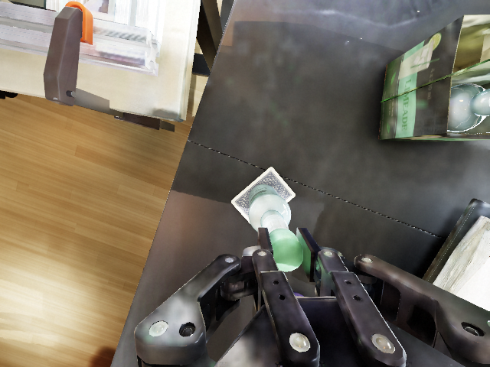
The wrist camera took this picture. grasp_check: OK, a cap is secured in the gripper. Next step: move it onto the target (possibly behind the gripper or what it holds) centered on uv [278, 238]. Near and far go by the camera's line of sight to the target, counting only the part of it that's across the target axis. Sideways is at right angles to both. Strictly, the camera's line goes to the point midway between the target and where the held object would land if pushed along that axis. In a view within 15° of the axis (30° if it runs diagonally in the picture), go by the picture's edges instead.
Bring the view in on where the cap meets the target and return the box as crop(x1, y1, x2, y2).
crop(250, 200, 350, 300)
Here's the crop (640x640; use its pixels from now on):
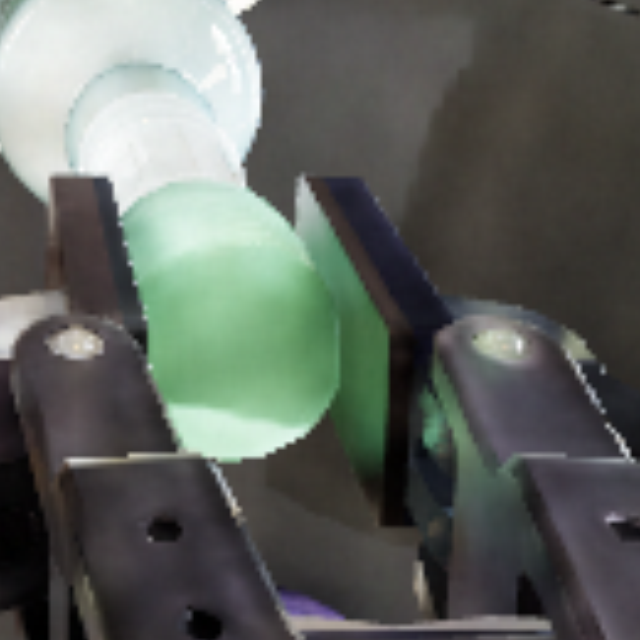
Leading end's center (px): [197, 274]
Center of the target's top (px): [182, 242]
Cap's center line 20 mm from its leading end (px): [228, 344]
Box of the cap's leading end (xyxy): [97, 177, 296, 370]
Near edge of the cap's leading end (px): [161, 184]
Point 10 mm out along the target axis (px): [194, 274]
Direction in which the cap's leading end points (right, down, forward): [0.00, -0.10, 1.00]
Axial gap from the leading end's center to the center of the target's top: 14.3 mm
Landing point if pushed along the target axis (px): [179, 229]
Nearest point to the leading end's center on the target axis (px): [200, 289]
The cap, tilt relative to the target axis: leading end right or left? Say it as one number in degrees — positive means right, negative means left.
-1
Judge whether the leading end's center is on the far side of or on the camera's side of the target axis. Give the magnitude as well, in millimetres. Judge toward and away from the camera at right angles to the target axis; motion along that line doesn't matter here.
Camera's side, 2.0 mm
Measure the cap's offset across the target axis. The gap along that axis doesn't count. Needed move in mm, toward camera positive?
-2.0 mm
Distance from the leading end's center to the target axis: 2.0 mm
